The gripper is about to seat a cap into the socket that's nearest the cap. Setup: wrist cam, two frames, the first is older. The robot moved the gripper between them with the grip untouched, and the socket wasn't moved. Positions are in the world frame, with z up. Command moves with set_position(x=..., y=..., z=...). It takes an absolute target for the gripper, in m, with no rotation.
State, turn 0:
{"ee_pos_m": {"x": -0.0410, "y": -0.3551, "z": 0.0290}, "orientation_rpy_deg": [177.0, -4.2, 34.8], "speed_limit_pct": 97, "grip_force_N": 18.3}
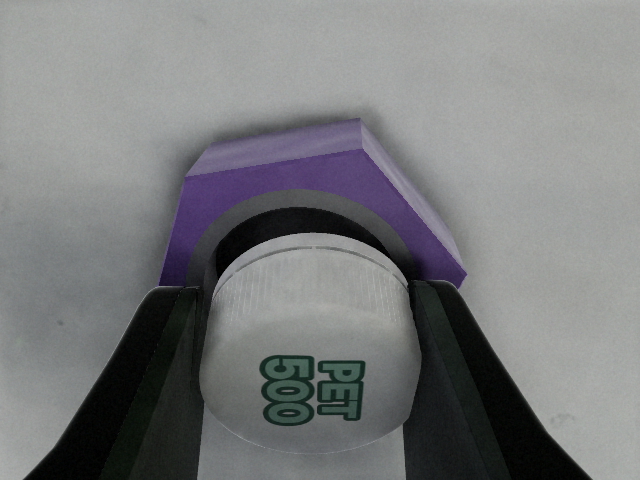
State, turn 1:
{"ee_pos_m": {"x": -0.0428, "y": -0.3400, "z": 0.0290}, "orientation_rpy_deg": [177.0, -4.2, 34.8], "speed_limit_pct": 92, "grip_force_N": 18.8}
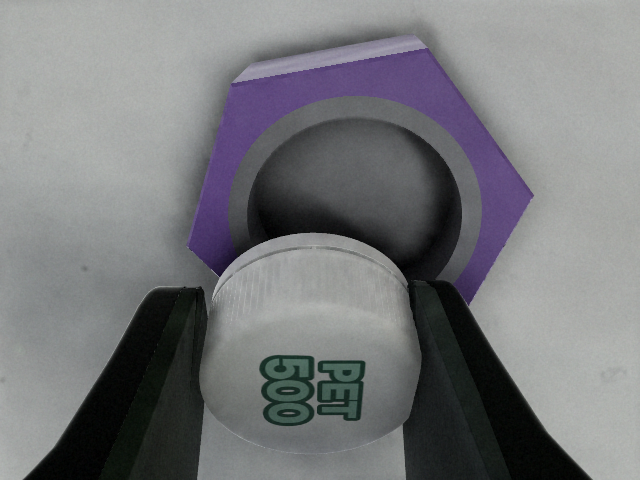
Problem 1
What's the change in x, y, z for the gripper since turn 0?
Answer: {"x": -0.0018, "y": 0.0151, "z": 0.0000}

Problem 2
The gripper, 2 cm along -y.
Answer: set_position(x=-0.0428, y=-0.3600, z=0.0290)
